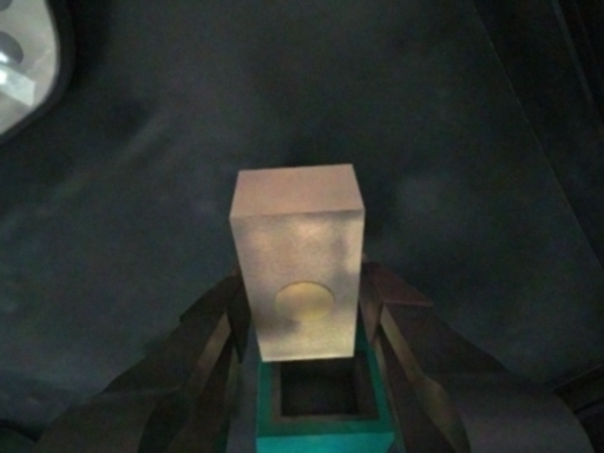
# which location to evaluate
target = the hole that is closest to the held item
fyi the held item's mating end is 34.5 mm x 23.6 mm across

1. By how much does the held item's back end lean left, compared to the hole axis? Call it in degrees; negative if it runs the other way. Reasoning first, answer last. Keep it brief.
Leading end at [306, 332]
50 mm back along its center line: [300, 240]
If it were straight, that would be at [317, 241]
The difference has a component of 17.1 px left
At about 3.19 px/mm, that's 17.1 / 3.19 = 5.4 mm
Its back end leans asin(5.4 / 50) = 6° that way, so its leading end points right
So: +6
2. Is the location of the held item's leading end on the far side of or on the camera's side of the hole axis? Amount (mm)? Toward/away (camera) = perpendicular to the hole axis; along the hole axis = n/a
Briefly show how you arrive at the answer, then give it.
Leading end at [306, 332], hole at [322, 384]
Gap along the axis ≈ 21.4 mm
Pushed straight in, it lands at [303, 359]
Its miss has a component of 20.4 px away from the camera
Scale that way ≈ 2.21 px/mm
Offset = 20.4 / 2.21 = 9.2 mm
So: 9.2 mm to the far side
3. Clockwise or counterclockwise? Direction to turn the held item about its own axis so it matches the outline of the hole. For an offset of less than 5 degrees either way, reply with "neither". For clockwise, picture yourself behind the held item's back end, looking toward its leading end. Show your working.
Across its leading end, its midline runs from [264, 334] to [349, 329]
Matched to the hole, that would run from [264, 335] to [349, 329]
So it's rolled about 1° clockwise
So: neither
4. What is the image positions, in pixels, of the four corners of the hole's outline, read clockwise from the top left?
[280, 358], [358, 356], [369, 413], [280, 416]
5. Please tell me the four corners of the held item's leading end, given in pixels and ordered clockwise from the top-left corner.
[265, 310], [345, 306], [353, 356], [262, 362]
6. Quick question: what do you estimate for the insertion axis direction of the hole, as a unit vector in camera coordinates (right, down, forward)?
[-0.06, 0.76, 0.65]
